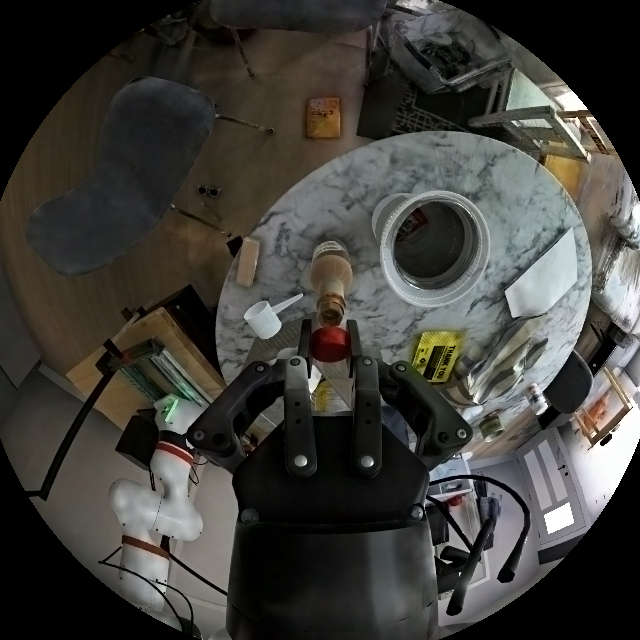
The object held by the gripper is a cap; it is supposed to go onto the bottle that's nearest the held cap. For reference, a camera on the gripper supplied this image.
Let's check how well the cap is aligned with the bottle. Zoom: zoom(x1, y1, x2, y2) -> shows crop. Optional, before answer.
zoom(290, 280, 390, 380)
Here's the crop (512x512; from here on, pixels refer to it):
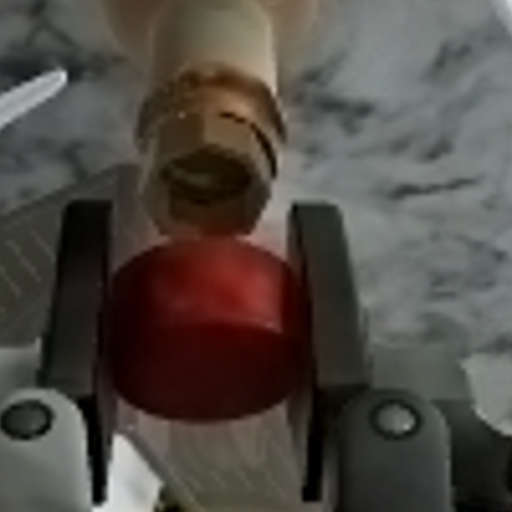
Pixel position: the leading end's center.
(202,295)
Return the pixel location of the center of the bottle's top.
(204,196)
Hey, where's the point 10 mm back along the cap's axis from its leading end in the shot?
(200,358)
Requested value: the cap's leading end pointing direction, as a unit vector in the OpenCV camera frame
[0.04, -0.75, 0.66]
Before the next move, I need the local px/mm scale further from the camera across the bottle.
5.1
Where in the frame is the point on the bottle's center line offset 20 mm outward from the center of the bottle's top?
(203,274)
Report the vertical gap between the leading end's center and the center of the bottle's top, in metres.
0.036 m
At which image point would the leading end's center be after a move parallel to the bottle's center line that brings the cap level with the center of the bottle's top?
(204,147)
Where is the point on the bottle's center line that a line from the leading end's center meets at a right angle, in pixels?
(202,348)
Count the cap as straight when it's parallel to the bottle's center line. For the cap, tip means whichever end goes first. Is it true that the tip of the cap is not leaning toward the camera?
No
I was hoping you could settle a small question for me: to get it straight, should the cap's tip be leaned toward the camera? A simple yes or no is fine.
No
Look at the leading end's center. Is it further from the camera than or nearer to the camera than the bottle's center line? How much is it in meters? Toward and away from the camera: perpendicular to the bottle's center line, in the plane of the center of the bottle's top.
nearer, 0.009 m
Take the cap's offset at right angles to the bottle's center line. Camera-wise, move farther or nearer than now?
Farther
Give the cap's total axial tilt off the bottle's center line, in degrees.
13°
